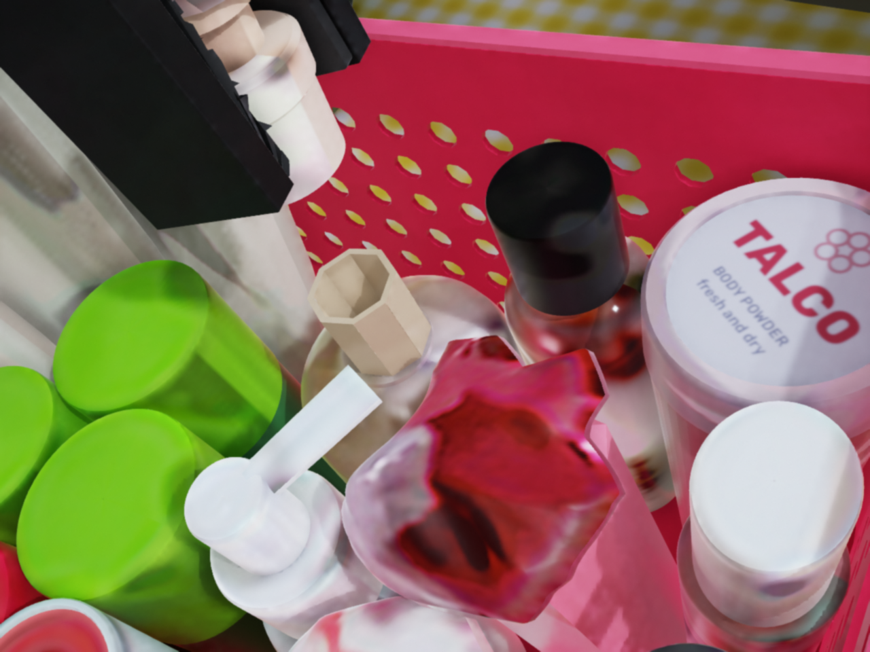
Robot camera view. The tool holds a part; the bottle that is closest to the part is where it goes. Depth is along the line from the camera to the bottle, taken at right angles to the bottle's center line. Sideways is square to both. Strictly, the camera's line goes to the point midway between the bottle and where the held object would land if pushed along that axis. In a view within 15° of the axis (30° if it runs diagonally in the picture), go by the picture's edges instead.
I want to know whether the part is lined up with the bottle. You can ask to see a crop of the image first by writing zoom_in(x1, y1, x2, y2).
zoom_in(20, 0, 540, 520)
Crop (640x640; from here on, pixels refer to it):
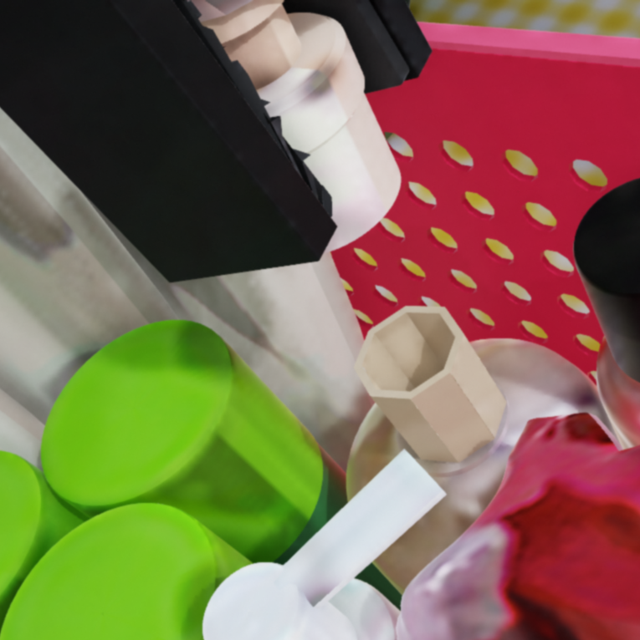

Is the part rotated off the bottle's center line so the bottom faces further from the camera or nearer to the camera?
Nearer

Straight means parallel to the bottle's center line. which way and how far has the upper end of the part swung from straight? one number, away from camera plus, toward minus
+4°

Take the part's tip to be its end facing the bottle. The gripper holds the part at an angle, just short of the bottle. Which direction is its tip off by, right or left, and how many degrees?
Left, 3 degrees

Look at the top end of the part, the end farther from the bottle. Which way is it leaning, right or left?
Right

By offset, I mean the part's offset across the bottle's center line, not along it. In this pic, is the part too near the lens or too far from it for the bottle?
Too far

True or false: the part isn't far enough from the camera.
False
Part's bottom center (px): (330, 201)
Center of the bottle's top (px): (408, 350)
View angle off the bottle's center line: 44°
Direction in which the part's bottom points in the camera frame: [0.31, 0.60, 0.73]
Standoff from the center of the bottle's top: 27.2 mm
